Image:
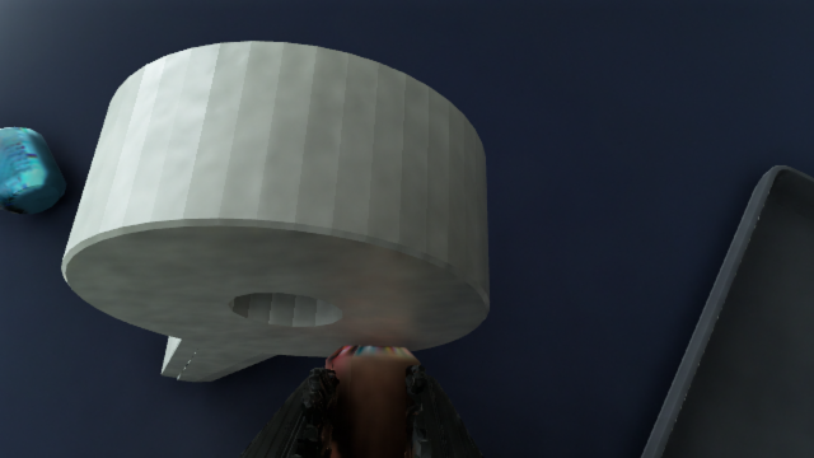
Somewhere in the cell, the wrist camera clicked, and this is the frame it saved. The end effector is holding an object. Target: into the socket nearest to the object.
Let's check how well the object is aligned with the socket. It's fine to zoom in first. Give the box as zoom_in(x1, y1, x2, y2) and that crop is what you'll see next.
zoom_in(190, 28, 620, 458)
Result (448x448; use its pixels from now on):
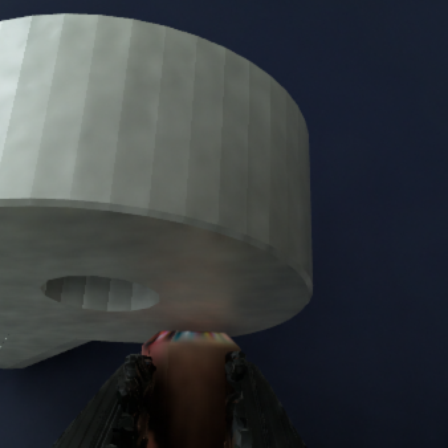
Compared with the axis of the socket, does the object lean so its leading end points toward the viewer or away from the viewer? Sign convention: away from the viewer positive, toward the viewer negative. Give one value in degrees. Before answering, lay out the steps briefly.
Leading end at (192, 332)
10 mm back along its center line: (189, 396)
If it were straight, that would be at (188, 395)
The difference has a component of 2.0 px away from the viewer
At about 1.05 px/mm, that's 2.0 / 1.05 = 1.9 mm
Its back end leans asin(1.9 / 10) = 11° that way, so its leading end points toward the viewer
Final answer: -11
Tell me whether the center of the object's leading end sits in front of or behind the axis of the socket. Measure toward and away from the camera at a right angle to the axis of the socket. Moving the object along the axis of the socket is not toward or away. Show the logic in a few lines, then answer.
Leading end at (192, 332), socket at (101, 294)
Gap along the axis ≈ 2.2 mm
Pushed straight in, it lands at (192, 319)
Its miss has a component of 18.3 px away from the viewer
Scale that way ≈ 1.75 px/mm
Offset = 18.3 / 1.75 = 10.5 mm
Final answer: behind
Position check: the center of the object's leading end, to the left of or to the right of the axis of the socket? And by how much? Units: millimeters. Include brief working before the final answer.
Leading end at (192, 332), socket at (101, 294)
Gap along the axis ≈ 2.2 mm
Pushed straight in, it lands at (192, 319)
Its miss has a component of 93.2 px to the right
Scale that way ≈ 6.4 px/mm
Offset = 93.2 / 6.4 = 14.6 mm
Final answer: right, 14.6 mm
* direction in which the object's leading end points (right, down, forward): [0.03, -0.97, 0.25]
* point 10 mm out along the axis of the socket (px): (92, 363)
